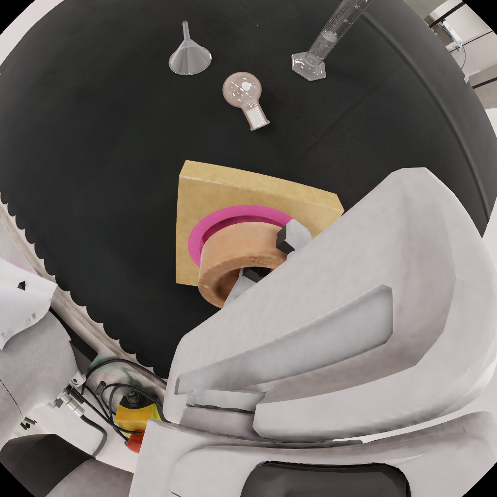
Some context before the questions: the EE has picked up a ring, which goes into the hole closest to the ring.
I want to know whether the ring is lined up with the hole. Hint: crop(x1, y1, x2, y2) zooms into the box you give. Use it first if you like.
crop(150, 140, 340, 330)
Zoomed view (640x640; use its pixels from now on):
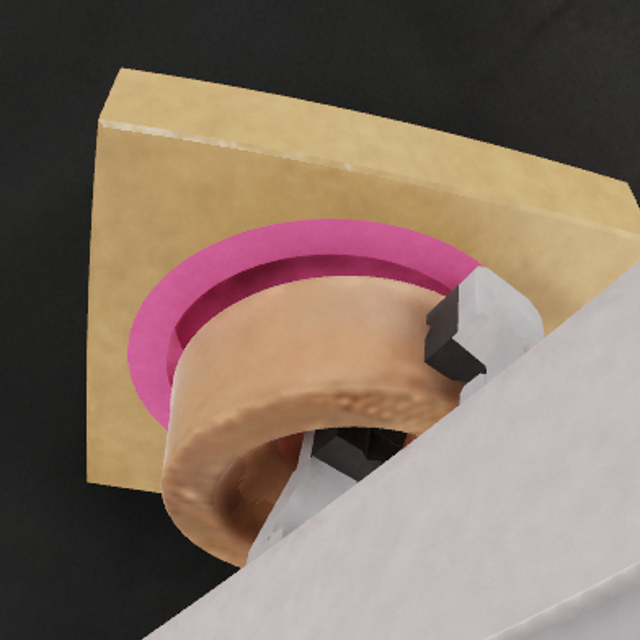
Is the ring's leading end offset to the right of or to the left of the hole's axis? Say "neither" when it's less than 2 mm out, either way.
Right
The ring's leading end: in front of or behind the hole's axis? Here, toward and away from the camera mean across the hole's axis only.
In front
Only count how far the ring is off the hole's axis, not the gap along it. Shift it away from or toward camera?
Away
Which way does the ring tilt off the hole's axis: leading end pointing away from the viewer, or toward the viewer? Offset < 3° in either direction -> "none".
none
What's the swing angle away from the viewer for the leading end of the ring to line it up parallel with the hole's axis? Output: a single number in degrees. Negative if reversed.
-1.0
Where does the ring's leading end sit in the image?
(342, 398)
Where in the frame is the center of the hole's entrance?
(328, 376)
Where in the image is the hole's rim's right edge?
(488, 372)
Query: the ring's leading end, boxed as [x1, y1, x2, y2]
[173, 273, 509, 487]
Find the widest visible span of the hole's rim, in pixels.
323 px
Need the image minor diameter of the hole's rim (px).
210 px
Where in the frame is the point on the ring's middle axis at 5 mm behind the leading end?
(343, 415)
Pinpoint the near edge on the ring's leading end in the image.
(340, 272)
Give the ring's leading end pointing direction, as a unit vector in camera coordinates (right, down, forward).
[-0.02, -0.75, 0.66]
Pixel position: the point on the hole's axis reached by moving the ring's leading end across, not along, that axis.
(329, 428)
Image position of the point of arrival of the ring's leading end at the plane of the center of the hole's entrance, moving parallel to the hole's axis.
(340, 345)
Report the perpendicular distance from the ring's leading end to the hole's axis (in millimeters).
12.5 mm
